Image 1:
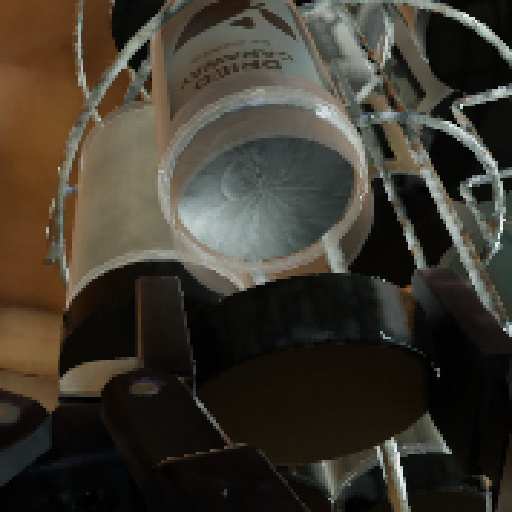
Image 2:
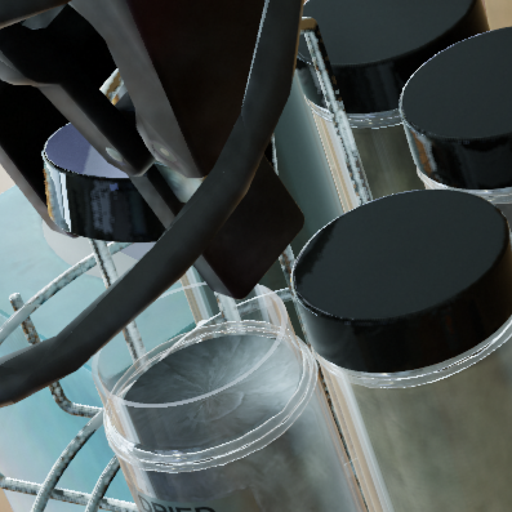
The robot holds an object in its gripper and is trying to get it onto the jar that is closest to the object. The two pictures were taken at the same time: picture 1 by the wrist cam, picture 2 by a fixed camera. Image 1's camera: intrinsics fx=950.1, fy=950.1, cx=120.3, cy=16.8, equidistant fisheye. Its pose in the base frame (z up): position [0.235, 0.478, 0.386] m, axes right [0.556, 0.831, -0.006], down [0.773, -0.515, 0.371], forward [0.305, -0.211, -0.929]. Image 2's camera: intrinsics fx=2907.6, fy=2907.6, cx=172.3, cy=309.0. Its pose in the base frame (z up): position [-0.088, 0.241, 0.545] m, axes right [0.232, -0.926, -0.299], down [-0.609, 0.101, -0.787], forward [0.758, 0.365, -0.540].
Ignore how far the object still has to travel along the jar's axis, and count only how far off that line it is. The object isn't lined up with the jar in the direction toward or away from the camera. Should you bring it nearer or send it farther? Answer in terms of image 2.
Nearer

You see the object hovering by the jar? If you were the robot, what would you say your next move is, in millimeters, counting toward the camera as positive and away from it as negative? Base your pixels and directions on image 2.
+5.1 mm

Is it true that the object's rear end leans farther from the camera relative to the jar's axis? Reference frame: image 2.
yes

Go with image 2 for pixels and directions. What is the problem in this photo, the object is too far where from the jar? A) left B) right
B

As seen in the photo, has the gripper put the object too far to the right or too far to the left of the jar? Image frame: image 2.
It has put it too far to the right.

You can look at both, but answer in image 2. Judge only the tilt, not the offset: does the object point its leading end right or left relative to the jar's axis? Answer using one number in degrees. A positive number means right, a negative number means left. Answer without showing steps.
-13

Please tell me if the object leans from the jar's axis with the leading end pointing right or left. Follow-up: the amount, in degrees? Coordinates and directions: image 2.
13° left
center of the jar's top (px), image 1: (273, 221)
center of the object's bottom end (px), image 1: (301, 348)
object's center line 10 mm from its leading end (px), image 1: (309, 397)
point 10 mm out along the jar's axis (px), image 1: (280, 252)
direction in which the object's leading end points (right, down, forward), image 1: [-0.01, -0.61, 0.79]
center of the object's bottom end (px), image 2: (163, 198)
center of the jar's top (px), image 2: (188, 341)
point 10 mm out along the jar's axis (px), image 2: (173, 300)
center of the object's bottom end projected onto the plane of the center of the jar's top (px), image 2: (208, 318)
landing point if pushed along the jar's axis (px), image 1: (279, 250)
